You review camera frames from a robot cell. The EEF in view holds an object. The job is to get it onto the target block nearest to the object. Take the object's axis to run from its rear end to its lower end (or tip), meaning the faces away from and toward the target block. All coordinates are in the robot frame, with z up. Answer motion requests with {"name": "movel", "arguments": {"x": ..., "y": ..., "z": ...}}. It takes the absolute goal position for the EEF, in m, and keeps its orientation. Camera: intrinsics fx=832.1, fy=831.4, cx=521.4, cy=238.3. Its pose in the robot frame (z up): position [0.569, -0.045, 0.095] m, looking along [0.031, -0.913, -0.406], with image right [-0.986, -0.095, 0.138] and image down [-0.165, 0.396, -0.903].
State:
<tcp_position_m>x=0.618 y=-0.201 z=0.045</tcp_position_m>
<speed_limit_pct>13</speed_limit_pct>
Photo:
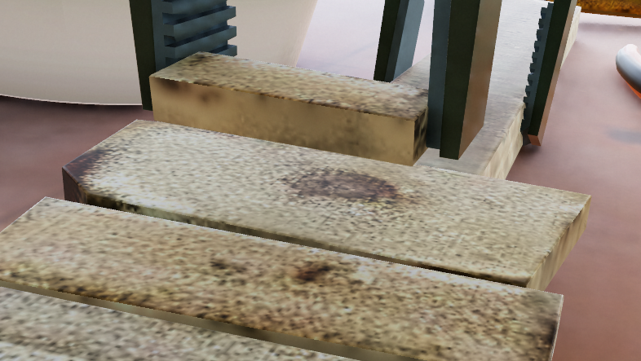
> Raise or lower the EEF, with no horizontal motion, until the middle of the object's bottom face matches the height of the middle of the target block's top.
{"name": "movel", "arguments": {"x": 0.618, "y": -0.201, "z": 0.030}}
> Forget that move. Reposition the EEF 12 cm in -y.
{"name": "movel", "arguments": {"x": 0.618, "y": -0.321, "z": 0.045}}
